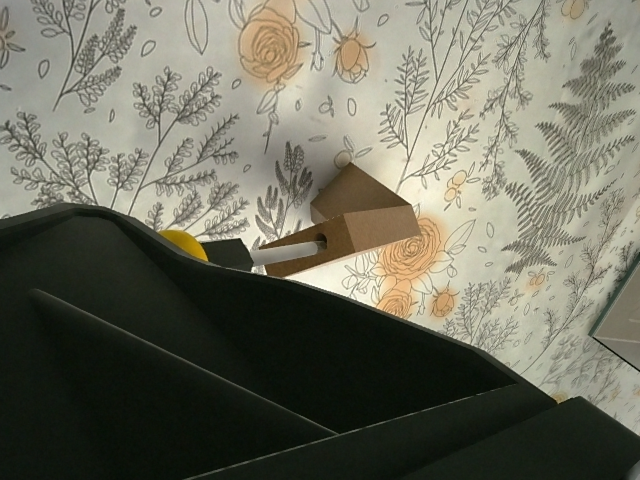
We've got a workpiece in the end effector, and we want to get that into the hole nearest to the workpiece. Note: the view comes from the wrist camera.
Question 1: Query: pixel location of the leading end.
(326,245)
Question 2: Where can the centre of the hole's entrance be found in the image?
(320,240)
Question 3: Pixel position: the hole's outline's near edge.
(326,239)
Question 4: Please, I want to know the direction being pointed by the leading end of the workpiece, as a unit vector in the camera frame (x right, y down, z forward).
[0.49, -0.08, 0.87]
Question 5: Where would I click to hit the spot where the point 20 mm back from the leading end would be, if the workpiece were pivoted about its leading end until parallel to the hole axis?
(291,253)
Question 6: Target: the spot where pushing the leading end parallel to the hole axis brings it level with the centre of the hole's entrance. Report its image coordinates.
(331,244)
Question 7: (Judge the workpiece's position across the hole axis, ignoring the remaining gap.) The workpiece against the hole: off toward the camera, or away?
toward the camera
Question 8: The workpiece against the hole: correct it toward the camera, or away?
away
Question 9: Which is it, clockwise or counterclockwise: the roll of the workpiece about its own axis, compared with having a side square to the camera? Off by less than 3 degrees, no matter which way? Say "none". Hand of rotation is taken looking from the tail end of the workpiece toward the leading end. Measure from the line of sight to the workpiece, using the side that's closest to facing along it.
Counterclockwise
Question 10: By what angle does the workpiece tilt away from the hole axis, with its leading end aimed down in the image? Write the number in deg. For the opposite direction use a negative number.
1
